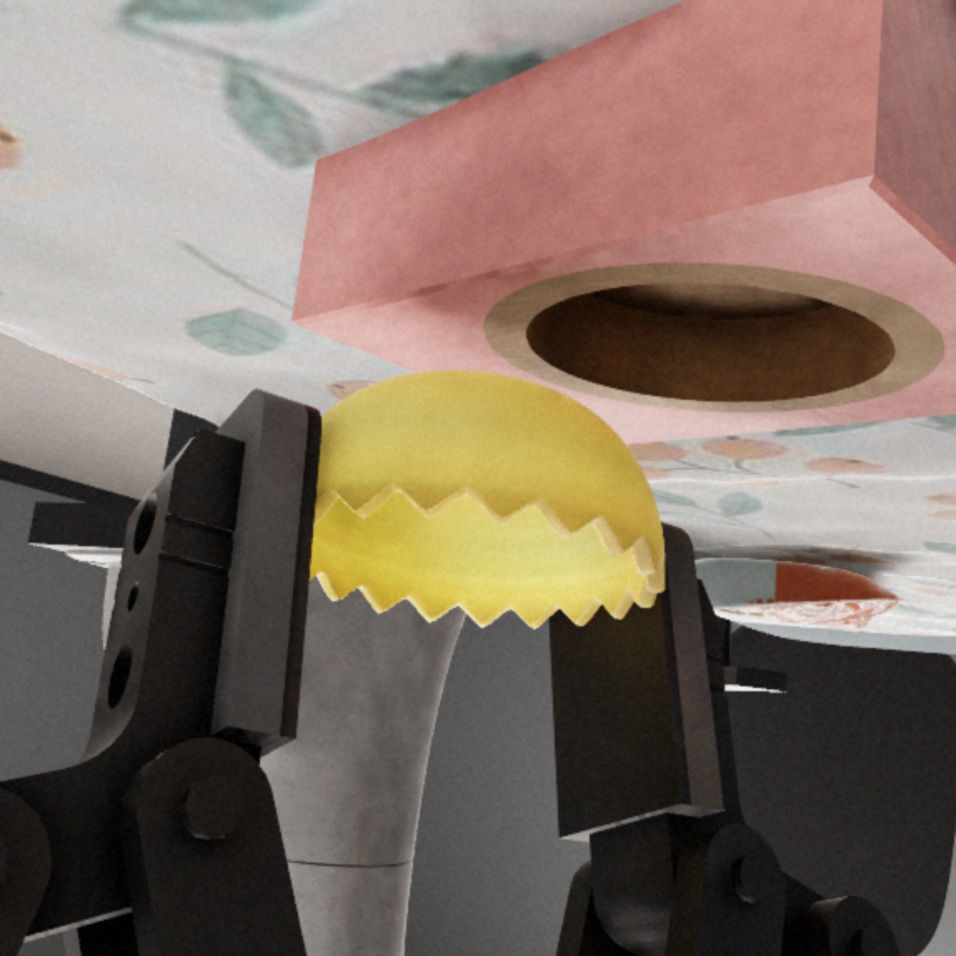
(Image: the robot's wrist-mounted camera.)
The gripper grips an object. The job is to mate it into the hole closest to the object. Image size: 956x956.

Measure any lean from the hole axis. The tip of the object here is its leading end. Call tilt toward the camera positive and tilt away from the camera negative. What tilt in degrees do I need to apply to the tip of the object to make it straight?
+9°
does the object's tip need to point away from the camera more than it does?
no
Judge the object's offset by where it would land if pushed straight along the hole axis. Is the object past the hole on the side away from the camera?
No
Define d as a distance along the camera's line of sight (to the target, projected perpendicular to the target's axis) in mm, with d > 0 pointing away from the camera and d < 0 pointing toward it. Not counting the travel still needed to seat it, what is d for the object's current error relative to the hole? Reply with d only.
-6.8
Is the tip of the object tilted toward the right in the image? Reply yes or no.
no
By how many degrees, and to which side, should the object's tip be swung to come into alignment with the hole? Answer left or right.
2 degrees, right
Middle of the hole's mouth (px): (703, 351)
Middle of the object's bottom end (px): (476, 412)
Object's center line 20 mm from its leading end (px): (460, 567)
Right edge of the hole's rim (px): (888, 366)
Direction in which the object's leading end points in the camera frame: [0.10, -0.93, 0.35]
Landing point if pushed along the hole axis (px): (488, 315)
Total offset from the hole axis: 0.0284 m
